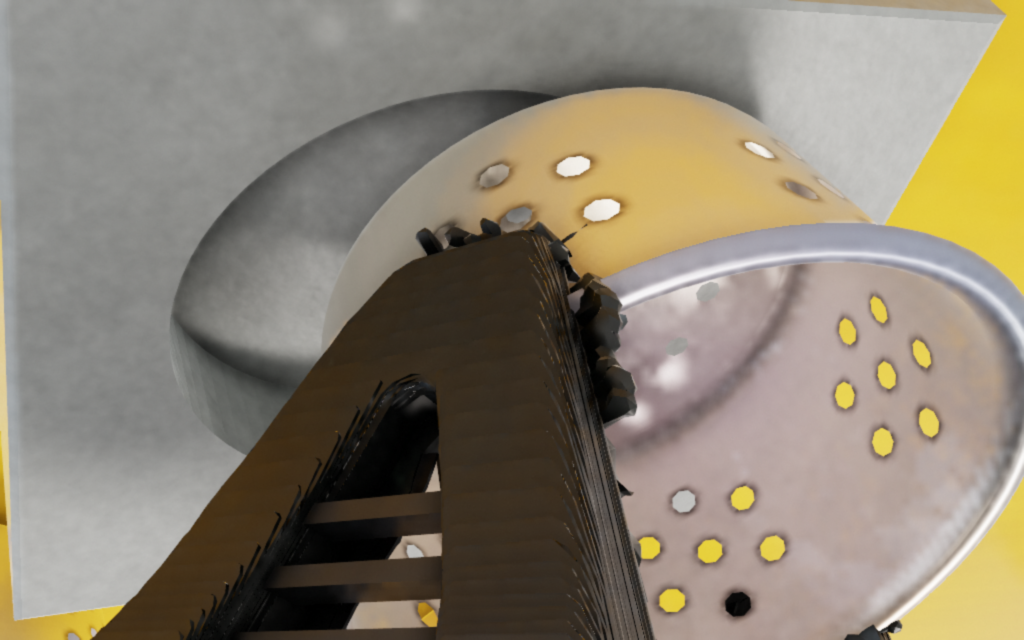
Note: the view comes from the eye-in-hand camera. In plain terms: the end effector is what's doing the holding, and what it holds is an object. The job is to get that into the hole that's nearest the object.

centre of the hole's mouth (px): [439, 310]
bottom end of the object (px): [573, 305]
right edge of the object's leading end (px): [805, 198]
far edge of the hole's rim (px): [510, 443]
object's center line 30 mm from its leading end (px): [673, 499]
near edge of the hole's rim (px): [339, 125]
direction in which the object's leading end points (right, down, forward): [-0.29, -0.65, 0.70]
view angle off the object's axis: 46°
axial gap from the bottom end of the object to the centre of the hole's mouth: 8.6 mm
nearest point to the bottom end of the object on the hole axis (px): [460, 361]
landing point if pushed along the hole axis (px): [548, 256]
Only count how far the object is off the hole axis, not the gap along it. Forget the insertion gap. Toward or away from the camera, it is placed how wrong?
Too much toward the camera
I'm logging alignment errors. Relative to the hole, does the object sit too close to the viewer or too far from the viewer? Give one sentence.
It sits too close to the viewer.
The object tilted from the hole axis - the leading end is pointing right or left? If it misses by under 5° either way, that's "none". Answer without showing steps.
none
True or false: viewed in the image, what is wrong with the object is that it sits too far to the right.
True
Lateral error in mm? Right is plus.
14.7 mm
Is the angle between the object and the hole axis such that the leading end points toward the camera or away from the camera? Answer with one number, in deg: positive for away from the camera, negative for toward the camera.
5
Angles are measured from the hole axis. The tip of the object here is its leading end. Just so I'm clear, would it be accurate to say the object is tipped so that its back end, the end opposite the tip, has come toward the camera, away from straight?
Yes
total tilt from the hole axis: 5°
